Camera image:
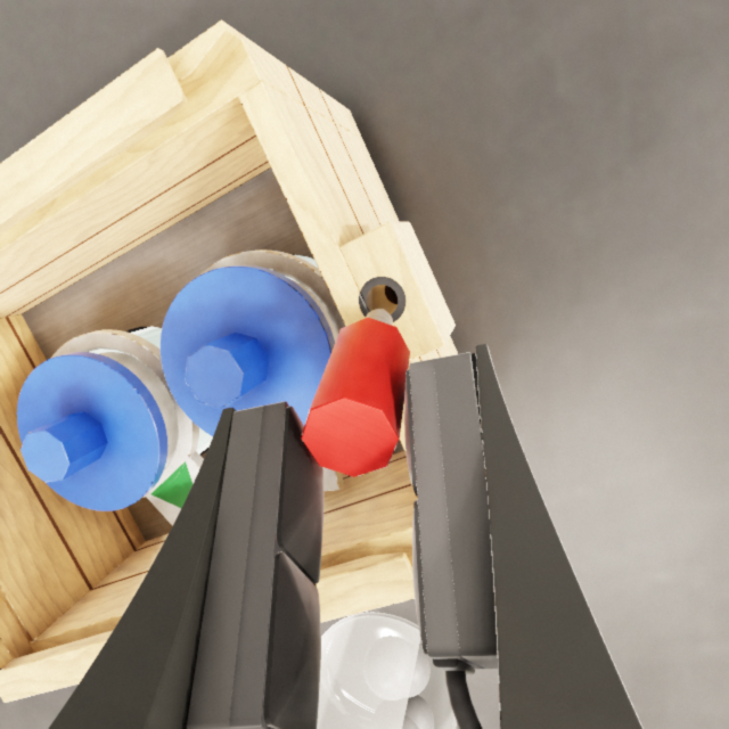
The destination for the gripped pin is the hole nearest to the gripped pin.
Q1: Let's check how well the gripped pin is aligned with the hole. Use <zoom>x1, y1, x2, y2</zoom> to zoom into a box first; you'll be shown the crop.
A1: <zoom>300, 260, 420, 380</zoom>
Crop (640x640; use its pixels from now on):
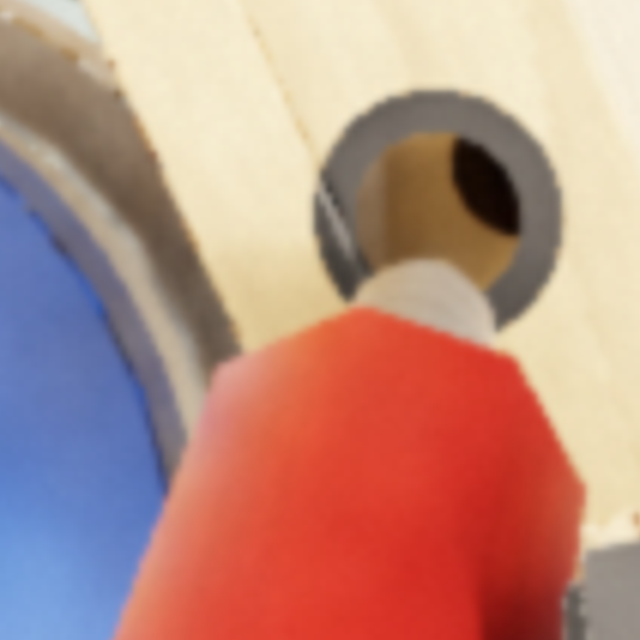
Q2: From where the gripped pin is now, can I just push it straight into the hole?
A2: No. Tilt the gripped pin's tail end 6° to the left and 15° toward the top of the picture, pivoting on its leading end. Move the gripped pin 0.26 cm toward the top of the picture. Then slide it straight in.
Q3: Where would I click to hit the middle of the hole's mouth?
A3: (437, 218)
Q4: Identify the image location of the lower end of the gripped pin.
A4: (431, 289)
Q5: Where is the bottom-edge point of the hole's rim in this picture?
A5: (436, 303)
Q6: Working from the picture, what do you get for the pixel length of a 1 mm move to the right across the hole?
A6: 23.0
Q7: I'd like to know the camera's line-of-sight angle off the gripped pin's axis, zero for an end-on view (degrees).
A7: 25°
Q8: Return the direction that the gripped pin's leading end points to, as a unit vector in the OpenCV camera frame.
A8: [0.13, -0.49, 0.86]
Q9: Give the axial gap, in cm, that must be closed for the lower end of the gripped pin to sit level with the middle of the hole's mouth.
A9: Unclear when looking along the axis: roughly 0.00 to 0.80 cm. A side view would help.
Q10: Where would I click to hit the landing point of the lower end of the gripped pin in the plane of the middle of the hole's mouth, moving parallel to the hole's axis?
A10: (445, 279)
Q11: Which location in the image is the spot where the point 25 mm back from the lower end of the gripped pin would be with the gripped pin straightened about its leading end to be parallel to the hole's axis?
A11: (271, 405)
